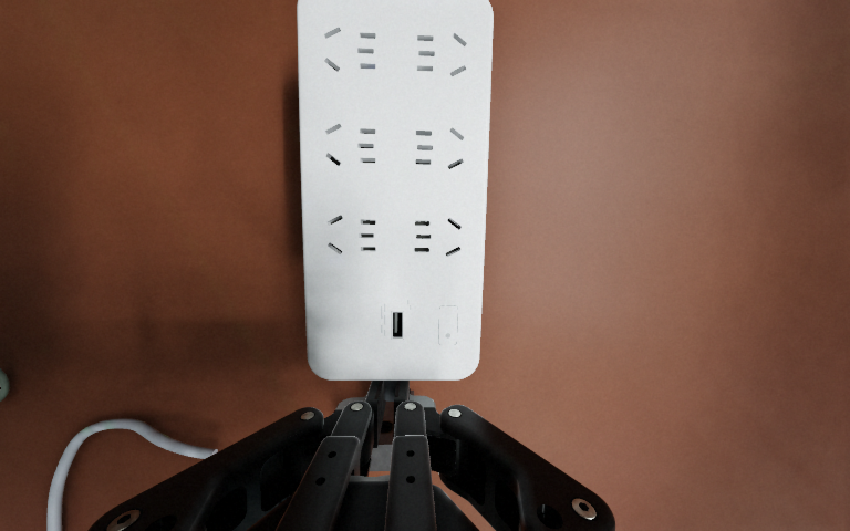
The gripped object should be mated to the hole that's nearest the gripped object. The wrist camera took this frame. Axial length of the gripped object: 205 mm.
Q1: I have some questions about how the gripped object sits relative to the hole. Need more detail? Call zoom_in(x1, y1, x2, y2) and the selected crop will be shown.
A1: zoom_in(320, 350, 480, 510)
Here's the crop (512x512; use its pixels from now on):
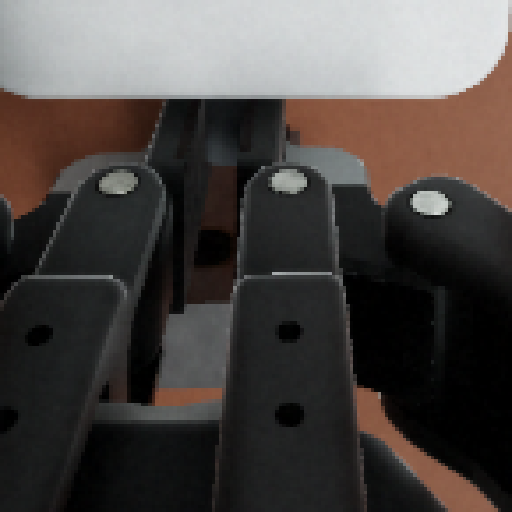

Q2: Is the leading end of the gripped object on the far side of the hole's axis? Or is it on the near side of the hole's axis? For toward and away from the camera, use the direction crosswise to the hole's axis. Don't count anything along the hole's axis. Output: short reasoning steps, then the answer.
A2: Leading end at (229,153), hole at (202,247)
Gap along the axis ≈ 21.3 mm
Pushed straight in, it lands at (226,263)
Its miss has a component of 18.2 px to the near side
Scale that way ≈ 3.99 px/mm
Offset = 18.2 / 3.99 = 4.6 mm
Answer: near side

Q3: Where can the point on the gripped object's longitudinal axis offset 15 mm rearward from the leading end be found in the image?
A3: (229,73)

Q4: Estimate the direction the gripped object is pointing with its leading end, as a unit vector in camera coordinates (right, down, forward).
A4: [-0.02, 0.99, 0.11]

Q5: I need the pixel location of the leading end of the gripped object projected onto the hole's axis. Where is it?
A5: (204,139)
